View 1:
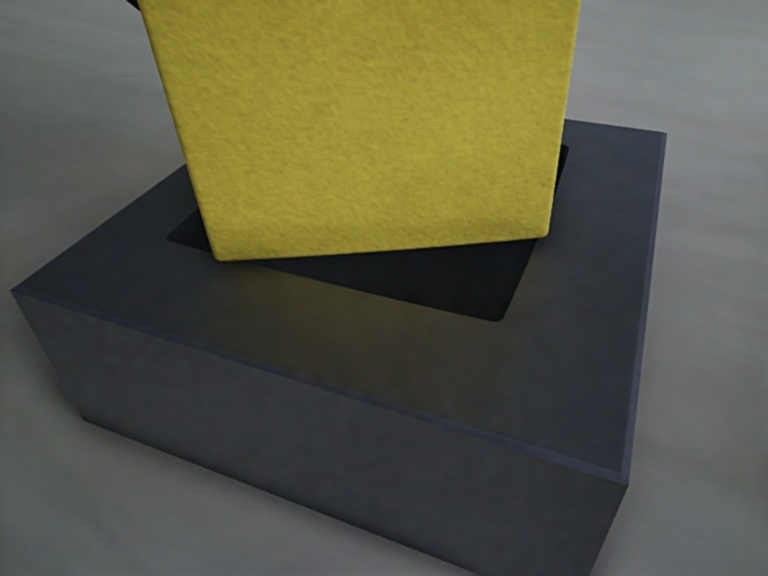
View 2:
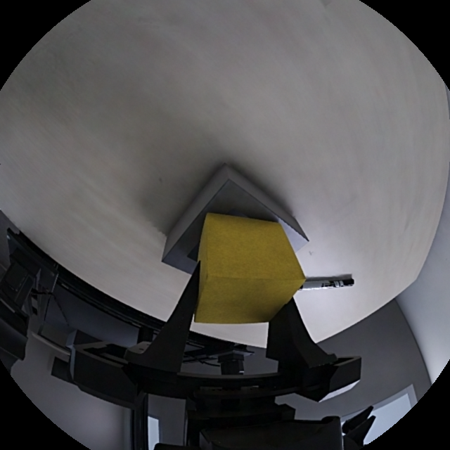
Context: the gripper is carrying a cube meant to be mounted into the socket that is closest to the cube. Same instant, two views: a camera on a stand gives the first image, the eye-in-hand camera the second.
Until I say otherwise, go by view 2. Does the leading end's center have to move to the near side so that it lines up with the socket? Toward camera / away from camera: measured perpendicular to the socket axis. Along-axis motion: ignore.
No
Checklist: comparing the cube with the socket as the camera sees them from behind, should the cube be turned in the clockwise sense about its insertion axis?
Yes
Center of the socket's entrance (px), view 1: (386, 188)
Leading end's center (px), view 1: (373, 171)
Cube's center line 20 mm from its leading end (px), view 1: (368, 81)
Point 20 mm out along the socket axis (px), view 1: (384, 96)
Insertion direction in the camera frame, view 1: [0.03, 0.77, 0.64]
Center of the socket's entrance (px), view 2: (236, 250)
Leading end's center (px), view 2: (236, 245)
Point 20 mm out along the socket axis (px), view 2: (239, 267)
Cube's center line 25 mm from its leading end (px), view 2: (239, 268)
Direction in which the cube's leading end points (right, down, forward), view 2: [-0.06, -0.60, 0.80]
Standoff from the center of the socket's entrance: 0.7 mm
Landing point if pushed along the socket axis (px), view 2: (235, 245)
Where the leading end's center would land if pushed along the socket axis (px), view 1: (373, 174)
